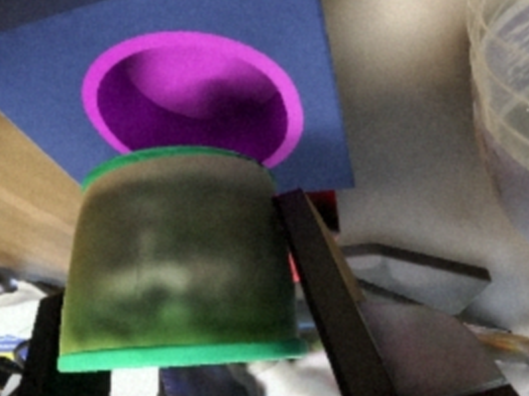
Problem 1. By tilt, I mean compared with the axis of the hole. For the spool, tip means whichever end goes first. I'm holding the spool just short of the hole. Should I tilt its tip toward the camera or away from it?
Away from the camera.

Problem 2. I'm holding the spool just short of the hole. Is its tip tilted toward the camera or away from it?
Toward the camera.

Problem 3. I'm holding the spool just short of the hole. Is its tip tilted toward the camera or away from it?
Toward the camera.

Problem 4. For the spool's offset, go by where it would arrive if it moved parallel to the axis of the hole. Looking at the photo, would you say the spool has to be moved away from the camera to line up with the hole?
No

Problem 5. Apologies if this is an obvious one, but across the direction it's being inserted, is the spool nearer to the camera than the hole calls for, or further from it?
further

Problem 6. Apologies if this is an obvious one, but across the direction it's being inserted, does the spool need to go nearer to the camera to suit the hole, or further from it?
nearer

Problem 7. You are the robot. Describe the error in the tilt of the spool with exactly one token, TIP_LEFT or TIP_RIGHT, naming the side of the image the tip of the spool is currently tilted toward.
TIP_LEFT

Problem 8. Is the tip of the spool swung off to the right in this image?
No.
